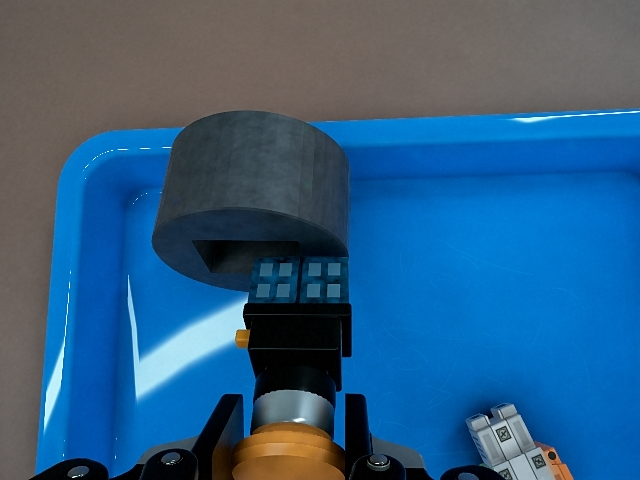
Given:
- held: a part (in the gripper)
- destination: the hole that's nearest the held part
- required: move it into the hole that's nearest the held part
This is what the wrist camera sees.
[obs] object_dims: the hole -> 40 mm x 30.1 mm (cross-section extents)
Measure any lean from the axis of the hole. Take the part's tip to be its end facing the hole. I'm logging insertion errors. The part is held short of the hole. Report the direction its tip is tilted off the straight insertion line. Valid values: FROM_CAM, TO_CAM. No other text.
FROM_CAM
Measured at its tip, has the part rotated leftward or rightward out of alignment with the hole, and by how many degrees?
Rightward, 2°
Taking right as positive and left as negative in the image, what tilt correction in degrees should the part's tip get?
-2°
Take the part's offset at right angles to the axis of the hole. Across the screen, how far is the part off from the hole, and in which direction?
20.8 mm to the right
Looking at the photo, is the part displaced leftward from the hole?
No
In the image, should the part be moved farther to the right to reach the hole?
No
